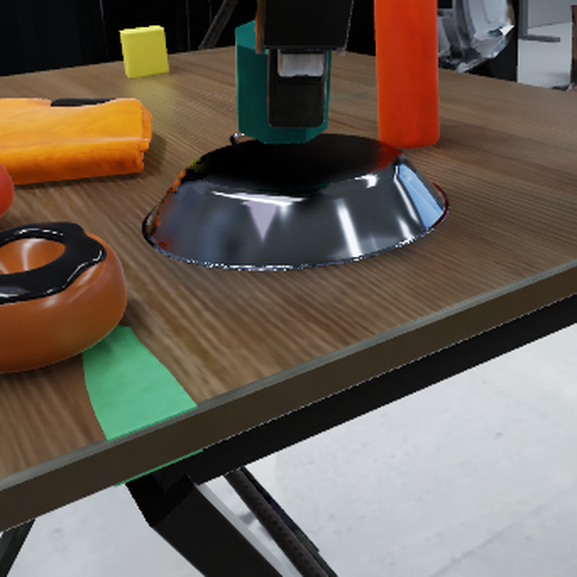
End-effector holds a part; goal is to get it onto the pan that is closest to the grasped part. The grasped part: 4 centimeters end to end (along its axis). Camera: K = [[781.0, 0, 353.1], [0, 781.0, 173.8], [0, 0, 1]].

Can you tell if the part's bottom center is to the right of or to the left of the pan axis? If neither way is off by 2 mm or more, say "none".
Left

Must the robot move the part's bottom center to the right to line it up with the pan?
Yes

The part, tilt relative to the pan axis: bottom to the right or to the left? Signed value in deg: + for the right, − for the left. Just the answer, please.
-5

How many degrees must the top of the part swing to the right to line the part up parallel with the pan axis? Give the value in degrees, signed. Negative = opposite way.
-5

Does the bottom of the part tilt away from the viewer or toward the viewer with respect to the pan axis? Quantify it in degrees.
Away, 16°

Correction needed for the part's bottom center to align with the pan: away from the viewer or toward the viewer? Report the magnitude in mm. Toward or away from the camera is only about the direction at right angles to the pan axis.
Unclear from this view: somewhere between 4.0 mm toward and 8.0 mm away. I'd look again from closer, or from another side.
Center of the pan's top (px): (295, 157)
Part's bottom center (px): (281, 121)
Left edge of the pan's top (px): (191, 165)
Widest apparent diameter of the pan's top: 207 px
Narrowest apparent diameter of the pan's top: 58 px
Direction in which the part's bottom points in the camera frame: [-0.07, 0.84, 0.54]
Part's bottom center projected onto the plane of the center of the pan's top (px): (284, 161)
